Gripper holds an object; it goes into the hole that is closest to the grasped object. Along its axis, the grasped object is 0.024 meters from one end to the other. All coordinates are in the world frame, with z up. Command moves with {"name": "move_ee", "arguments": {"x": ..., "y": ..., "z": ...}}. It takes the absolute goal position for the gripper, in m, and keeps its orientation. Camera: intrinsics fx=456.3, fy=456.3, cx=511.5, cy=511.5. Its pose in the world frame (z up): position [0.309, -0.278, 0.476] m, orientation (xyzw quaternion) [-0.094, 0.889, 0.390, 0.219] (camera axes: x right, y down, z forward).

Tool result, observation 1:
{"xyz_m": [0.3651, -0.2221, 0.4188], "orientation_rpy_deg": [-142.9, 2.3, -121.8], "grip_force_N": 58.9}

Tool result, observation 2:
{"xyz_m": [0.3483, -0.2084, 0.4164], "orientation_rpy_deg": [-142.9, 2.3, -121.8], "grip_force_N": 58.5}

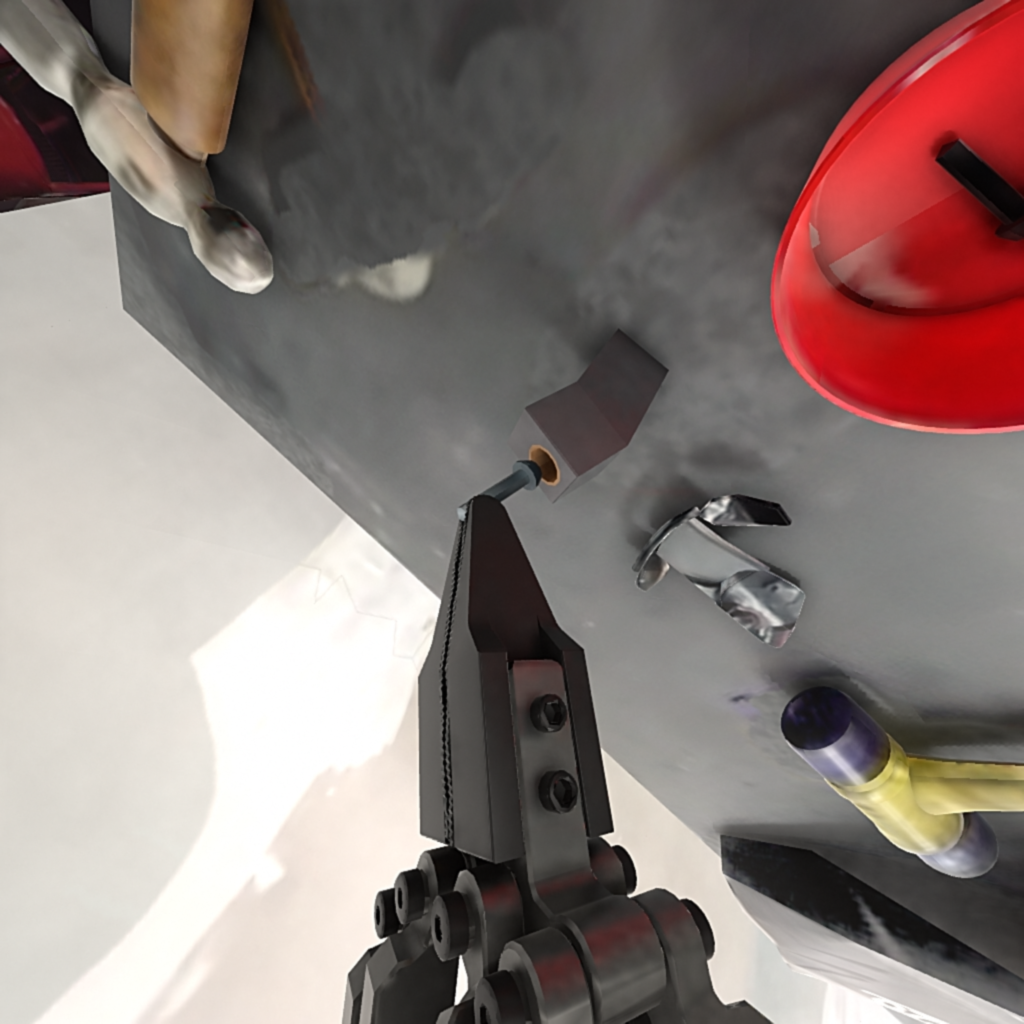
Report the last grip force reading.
58.5 N
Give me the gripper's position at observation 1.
[0.3651, -0.2221, 0.4188]
